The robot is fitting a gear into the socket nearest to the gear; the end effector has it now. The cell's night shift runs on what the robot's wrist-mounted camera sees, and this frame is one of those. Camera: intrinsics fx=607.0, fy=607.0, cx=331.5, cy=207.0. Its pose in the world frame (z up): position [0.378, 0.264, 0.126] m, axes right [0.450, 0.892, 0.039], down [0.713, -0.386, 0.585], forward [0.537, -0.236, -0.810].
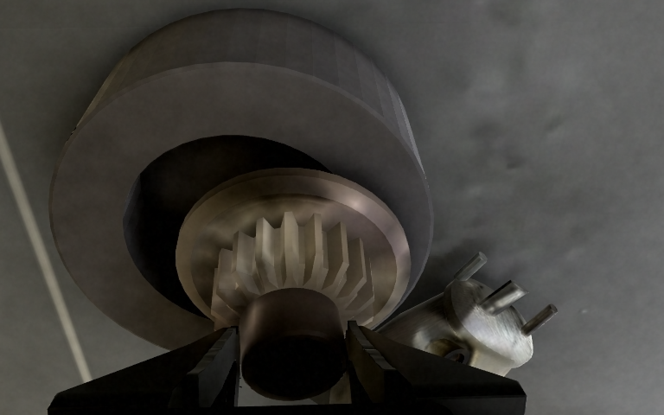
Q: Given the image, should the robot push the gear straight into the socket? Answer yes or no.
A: No. Tilt the gear's back end 4° closer to the camera, pivoting on its leading end. Move the gear 17.3 mm left and 3.6 mm closer to the camera. Then slide it straight in.

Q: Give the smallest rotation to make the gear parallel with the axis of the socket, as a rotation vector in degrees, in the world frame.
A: [-2, -3, 0]

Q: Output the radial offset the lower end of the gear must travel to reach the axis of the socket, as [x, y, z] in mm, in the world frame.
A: [-12.4, -12.5, 0.0]

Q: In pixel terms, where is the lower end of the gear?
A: [294, 259]

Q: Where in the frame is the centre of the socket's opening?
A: [245, 241]

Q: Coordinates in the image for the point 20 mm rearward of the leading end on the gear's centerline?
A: [294, 302]

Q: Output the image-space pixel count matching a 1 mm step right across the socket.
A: 2.9

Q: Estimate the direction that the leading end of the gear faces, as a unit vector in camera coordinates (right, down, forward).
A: [-0.04, -0.63, 0.77]

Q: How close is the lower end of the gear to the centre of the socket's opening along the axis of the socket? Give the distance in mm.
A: 3.5 mm

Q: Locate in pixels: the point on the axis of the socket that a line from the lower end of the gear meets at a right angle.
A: [245, 248]

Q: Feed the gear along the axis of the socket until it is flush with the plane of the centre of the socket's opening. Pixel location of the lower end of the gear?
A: [295, 252]
